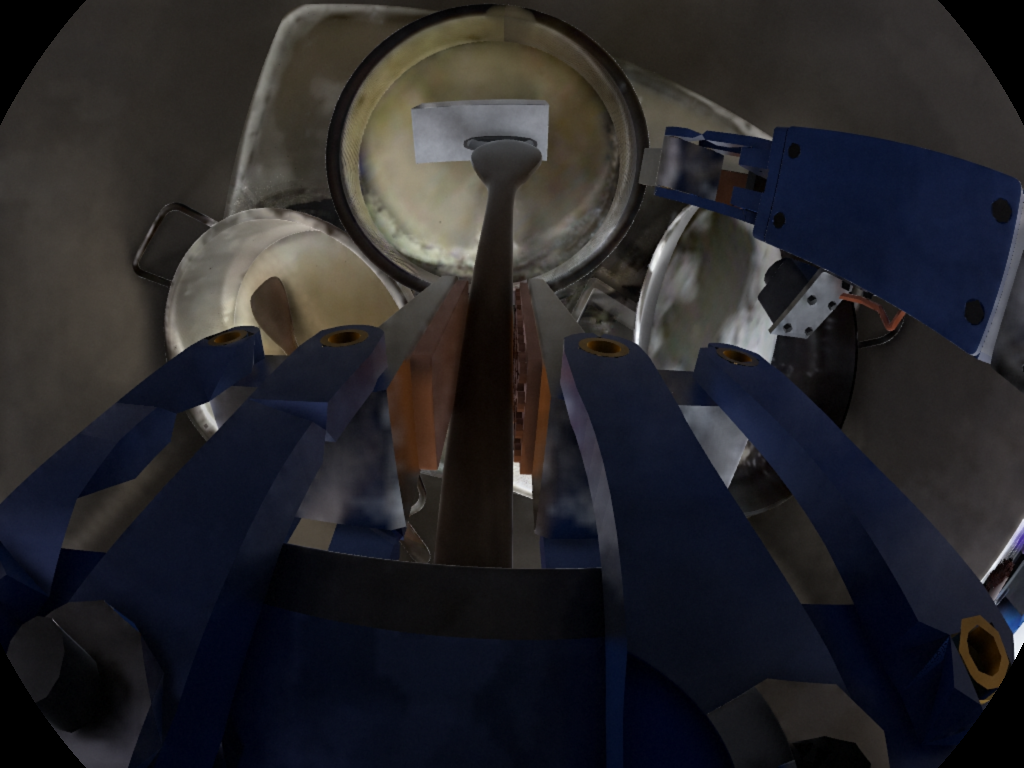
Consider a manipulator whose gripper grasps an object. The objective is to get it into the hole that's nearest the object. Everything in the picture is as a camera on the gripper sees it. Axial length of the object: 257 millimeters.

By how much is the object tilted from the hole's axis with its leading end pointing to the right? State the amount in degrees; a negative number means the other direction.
+0.7
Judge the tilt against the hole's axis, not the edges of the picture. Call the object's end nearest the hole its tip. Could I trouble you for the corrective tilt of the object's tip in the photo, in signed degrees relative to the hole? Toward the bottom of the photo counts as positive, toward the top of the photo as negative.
+5.1°
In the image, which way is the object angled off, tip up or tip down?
Tip up
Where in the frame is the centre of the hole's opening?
[500, 143]
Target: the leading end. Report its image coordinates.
[508, 142]
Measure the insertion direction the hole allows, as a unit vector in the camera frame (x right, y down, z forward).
[0.00, -0.72, 0.69]
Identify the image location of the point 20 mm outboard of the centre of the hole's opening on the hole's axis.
[499, 150]
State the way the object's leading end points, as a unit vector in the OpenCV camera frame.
[0.02, -0.78, 0.63]
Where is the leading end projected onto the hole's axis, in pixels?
[500, 143]
